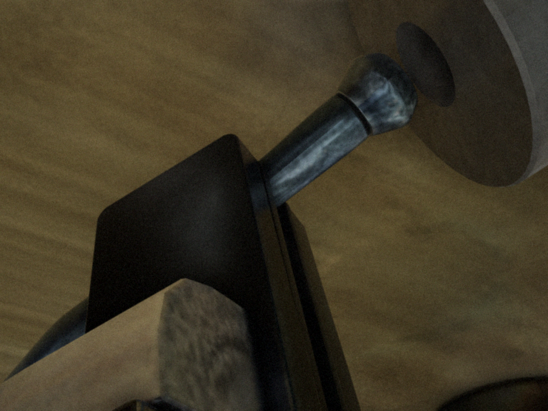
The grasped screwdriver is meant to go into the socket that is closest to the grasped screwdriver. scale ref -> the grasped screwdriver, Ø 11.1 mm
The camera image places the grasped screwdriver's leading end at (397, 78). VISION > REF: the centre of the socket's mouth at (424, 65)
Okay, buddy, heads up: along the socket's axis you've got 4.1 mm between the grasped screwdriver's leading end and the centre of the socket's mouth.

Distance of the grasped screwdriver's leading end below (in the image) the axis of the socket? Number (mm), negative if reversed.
-1
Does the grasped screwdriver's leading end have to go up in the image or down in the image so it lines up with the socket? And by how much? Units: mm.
Down, 1 mm
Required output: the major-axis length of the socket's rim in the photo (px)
95 px
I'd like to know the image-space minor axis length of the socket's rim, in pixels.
40 px
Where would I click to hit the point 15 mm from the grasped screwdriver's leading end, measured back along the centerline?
(309, 150)
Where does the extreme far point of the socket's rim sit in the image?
(408, 75)
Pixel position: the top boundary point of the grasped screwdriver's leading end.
(374, 48)
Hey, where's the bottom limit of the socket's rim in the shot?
(448, 106)
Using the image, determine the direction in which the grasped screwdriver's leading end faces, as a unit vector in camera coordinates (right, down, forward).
[0.77, -0.63, 0.01]
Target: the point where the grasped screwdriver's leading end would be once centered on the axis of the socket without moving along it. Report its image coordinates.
(398, 82)
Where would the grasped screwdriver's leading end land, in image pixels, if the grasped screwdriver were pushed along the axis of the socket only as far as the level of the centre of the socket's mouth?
(423, 61)
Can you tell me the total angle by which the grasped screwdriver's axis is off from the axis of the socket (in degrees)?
6.9°
